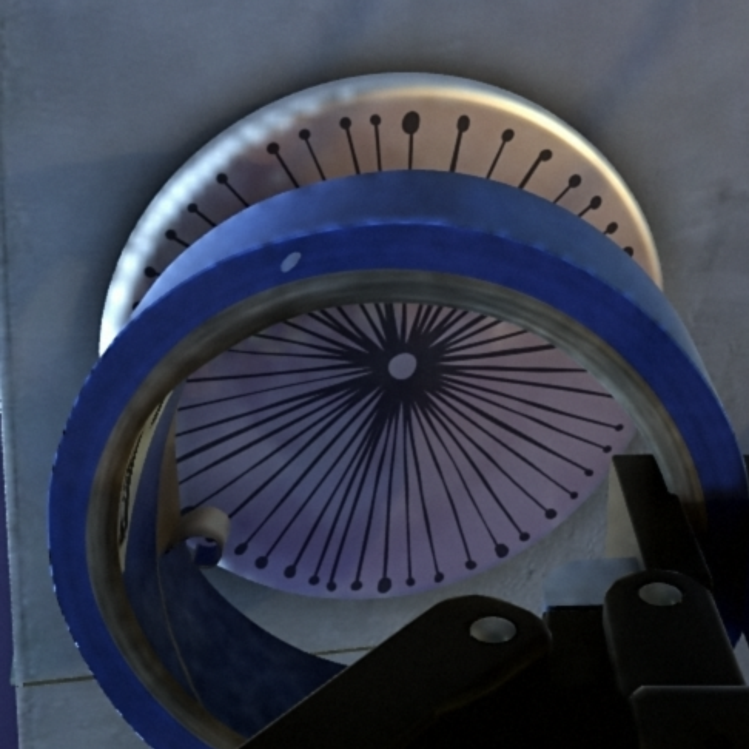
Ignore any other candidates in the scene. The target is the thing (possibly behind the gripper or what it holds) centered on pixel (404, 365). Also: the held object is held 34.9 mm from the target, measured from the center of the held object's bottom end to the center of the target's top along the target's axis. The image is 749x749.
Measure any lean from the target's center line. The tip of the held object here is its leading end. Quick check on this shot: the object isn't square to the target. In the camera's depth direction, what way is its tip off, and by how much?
Away from the camera, 8°

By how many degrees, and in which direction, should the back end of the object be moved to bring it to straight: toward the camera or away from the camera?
8°, away from the camera

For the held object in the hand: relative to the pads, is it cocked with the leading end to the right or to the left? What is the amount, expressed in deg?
left, 1 degree

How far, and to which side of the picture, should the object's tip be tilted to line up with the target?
13° to the left

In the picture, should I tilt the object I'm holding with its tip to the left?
Yes

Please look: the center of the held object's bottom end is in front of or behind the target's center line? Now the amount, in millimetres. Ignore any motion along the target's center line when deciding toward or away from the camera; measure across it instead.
in front, 2.3 mm

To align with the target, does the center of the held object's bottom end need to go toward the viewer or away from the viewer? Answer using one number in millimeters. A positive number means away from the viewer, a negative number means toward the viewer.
+2.3

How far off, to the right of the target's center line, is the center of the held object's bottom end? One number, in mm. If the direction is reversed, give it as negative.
-5.8

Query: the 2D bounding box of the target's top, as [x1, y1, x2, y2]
[106, 86, 667, 603]

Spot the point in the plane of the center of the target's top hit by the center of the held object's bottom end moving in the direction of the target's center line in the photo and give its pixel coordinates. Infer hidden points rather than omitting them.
(369, 369)

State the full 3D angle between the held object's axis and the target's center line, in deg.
15 degrees
